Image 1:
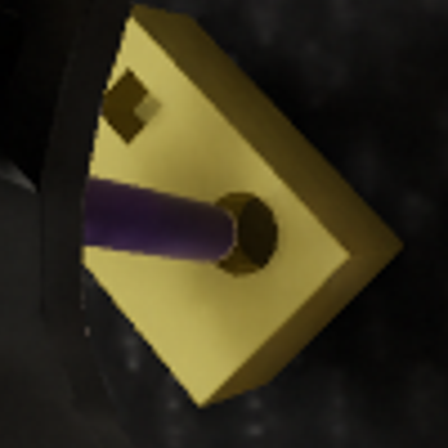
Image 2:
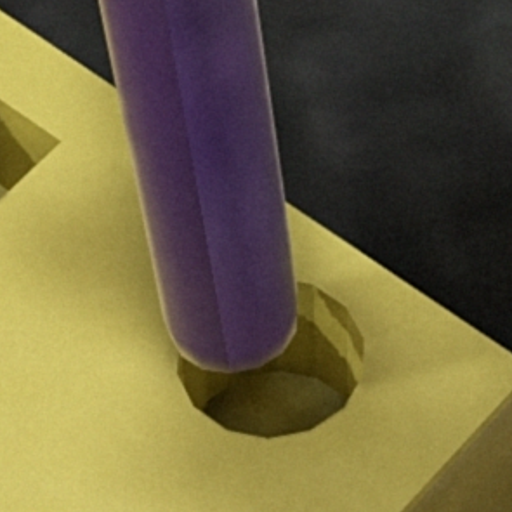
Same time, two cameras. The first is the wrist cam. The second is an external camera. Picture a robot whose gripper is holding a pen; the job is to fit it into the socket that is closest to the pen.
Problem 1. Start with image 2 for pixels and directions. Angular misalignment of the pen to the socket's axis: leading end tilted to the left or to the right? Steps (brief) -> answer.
Leading end at (235,335)
30 mm back along its center line: (194,86)
If it were straight, that would be at (217,123)
The difference has a component of 19.8 px to the left
At about 13.19 px/mm, that's 19.8 / 13.19 = 1.5 mm
Its back end leans asin(1.5 / 30) = 3° that way, so its leading end points to the right
Answer: right

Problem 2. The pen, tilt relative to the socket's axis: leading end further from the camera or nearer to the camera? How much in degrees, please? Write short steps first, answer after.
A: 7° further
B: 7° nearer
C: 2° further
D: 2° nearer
Leading end at (235,335)
30 mm back along its center line: (194,86)
If it were straight, that would be at (217,123)
The difference has a component of 40.4 px further from the camera
At about 10.6 px/mm, that's 40.4 / 10.6 = 3.8 mm
Its back end leans asin(3.8 / 30) = 7° that way, so its leading end points nearer to the camera
Answer: B

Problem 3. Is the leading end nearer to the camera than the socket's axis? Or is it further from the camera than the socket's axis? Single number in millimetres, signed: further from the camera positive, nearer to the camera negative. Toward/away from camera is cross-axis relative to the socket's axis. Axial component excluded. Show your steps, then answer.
Image 2: leading end at (235,335), socket at (270,356)
Image 1: leading end at (216,234), socket at (239,233)
Let g be the gap along the axis, d the offset away from image 2's camera, and s the offset to the right in image 2
s ≈ -2.9 mm
In image 2 it looks 2.0 mm out along the axis: 0.53 g + 0.85 d + 0.01 s = 2.0
In image 1 it looks -0.3 mm across the axis (down is positive): -0.99 d + 0.14 s = -0.3
Solving: g = 4.0 mm, d = -0.1 mm
Answer: -0.1
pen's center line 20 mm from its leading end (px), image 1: (161,225)
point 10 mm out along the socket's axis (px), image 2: (266,292)
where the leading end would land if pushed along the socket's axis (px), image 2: (237,359)
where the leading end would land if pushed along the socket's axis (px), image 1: (225,233)

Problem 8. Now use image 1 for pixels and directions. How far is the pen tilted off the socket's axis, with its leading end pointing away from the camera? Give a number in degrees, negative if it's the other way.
-2

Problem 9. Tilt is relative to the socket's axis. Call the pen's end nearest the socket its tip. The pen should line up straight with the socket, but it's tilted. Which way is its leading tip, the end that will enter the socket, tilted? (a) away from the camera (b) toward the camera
b
